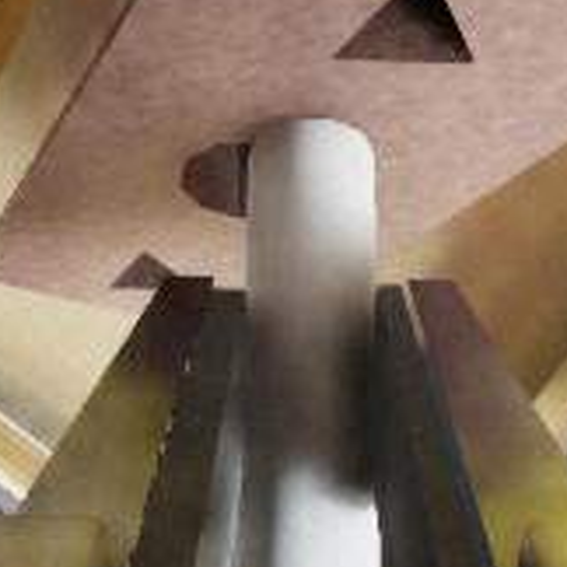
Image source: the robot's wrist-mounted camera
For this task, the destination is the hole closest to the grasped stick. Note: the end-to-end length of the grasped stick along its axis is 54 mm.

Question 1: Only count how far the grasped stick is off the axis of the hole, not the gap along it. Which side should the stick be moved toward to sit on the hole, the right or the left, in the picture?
left

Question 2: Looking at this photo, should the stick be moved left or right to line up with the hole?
It should be moved left.

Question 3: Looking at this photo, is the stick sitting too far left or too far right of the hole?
It's sitting too far right.

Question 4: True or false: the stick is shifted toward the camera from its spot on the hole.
True

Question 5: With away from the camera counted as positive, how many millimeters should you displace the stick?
6 mm
